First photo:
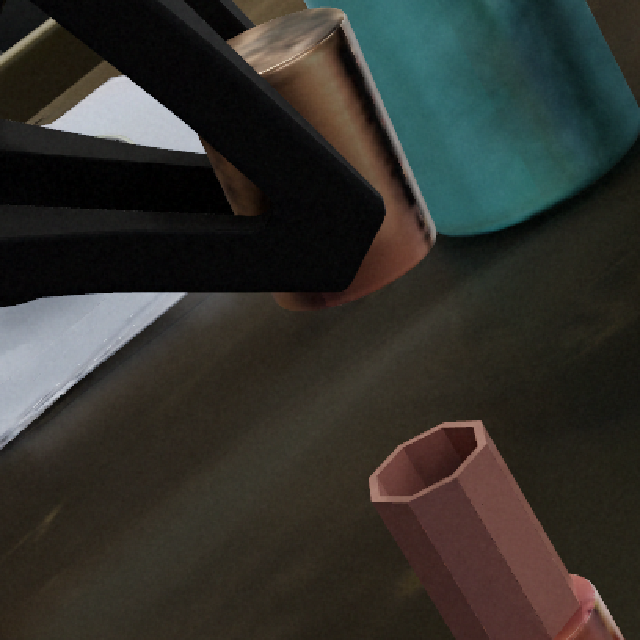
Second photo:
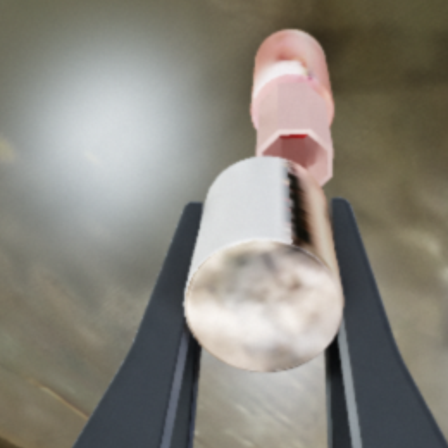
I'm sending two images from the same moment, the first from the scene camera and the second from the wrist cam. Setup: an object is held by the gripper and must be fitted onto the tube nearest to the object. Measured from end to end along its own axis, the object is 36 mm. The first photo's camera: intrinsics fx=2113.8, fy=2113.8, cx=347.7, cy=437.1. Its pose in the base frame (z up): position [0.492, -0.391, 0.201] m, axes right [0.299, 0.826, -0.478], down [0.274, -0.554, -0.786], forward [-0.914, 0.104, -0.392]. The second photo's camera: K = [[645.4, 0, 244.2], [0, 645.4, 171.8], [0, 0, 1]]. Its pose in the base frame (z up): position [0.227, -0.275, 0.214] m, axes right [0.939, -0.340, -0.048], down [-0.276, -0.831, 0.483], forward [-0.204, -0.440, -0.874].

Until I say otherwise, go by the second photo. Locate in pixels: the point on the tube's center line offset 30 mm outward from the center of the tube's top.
(297, 229)

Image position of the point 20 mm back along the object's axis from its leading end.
(264, 260)

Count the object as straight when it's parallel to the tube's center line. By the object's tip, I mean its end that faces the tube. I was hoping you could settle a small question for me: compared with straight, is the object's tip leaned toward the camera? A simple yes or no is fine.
No

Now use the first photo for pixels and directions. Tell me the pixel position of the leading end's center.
(356, 266)

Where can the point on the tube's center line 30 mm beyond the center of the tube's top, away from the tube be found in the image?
(330, 298)

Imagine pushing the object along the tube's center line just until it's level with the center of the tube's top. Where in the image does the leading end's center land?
(450, 428)

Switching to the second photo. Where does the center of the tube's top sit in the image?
(294, 163)

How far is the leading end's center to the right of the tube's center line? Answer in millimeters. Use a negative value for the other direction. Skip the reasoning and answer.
-6.6

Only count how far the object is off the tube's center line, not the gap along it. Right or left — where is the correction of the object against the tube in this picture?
Right

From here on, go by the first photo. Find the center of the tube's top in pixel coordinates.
(426, 460)

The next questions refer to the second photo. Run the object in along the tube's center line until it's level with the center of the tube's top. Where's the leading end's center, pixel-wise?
(268, 147)

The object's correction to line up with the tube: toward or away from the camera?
Away

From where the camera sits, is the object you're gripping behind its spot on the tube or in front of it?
In front

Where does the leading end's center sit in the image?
(265, 212)

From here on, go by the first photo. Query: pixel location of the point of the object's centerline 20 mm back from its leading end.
(303, 146)

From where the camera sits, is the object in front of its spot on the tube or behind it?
behind

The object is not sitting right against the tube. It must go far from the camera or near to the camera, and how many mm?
Near to the camera, by 5.8 mm.

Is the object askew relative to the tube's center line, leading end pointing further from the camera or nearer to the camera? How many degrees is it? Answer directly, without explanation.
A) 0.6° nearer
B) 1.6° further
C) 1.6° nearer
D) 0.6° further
B

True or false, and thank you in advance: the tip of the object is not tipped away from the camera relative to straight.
False
